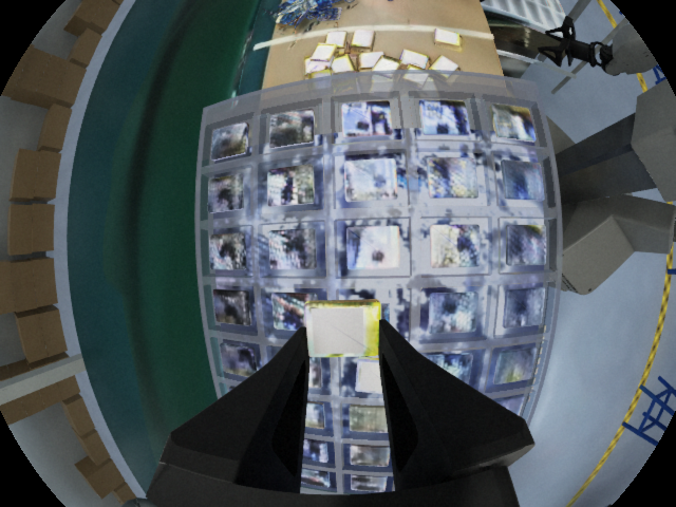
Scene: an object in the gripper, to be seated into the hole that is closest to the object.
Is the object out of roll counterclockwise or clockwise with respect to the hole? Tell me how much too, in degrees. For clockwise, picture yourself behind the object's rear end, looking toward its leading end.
1° clockwise

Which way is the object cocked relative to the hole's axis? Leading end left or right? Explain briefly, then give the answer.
Leading end at x=342, y=326
10 mm back along its center line: x=342, y=337
If it were straight, that would be at x=338, y=334
The difference has a component of 4.7 px right
At about 2.44 px/mm, that's 4.7 / 2.44 = 1.9 mm
Its rear end leans asin(1.9 / 10) = 11° that way, so its leading end points left
So: left

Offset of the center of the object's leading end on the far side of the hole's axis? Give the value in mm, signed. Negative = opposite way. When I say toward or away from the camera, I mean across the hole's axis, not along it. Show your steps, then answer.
Leading end at x=342, y=326, hole at x=373, y=317
Gap along the axis ≈ 45.5 mm
Pushed straight in, it lands at x=355, y=302
Its miss has a component of 8.4 px towards the camera
Scale that way ≈ 1.55 px/mm
Offset = 8.4 / 1.55 = 5.4 mm
So: -5.4

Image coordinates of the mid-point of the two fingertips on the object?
x=342, y=333

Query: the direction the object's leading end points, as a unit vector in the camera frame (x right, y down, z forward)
[0.02, -0.14, 0.99]
